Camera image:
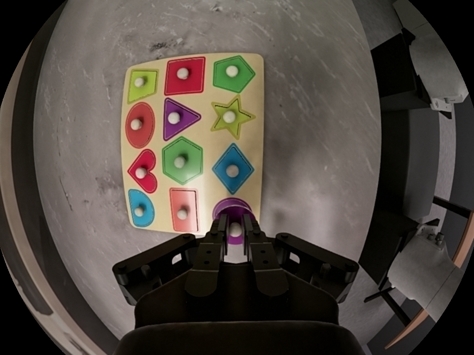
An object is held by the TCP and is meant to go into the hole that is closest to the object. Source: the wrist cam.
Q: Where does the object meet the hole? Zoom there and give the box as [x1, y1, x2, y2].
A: [180, 180, 280, 280]
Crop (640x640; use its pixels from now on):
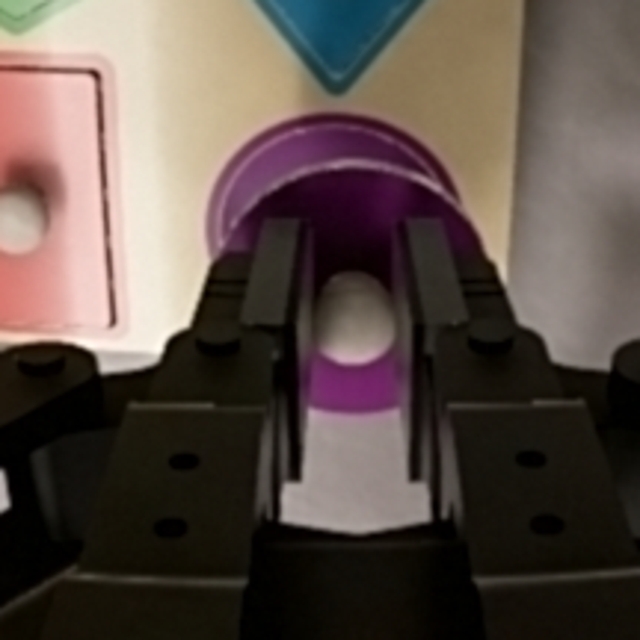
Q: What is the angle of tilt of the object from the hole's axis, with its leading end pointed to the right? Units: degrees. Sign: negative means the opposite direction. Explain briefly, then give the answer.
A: Leading end at [353, 288]
10 mm back along its center line: [353, 317]
If it were straight, that would be at [352, 319]
The difference has a component of 0.3 px to the right
At about 6.92 px/mm, that's 0.3 / 6.92 = 0.0 mm
Its rear end leans asin(0.0 / 10) = 0° that way
Answer: 0
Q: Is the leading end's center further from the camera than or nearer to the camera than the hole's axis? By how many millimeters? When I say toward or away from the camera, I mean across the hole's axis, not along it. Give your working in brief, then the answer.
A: Leading end at [353, 288], hole at [334, 235]
Gap along the axis ≈ 37.2 mm
Pushed straight in, it lands at [355, 196]
Its miss has a component of 39.6 px nearer to the camera
Scale that way ≈ 4.87 px/mm
Offset = 39.6 / 4.87 = 8.1 mm
Answer: Nearer, 8.1 mm
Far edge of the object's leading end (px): [347, 404]
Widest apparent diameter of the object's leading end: 275 px
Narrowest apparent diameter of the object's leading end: 244 px
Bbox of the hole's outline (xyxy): [222, 129, 450, 334]
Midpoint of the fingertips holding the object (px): [352, 300]
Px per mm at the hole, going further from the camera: 4.8
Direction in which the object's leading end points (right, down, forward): [0.00, -0.16, 0.99]
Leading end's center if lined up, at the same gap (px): [328, 332]
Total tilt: 2 deg
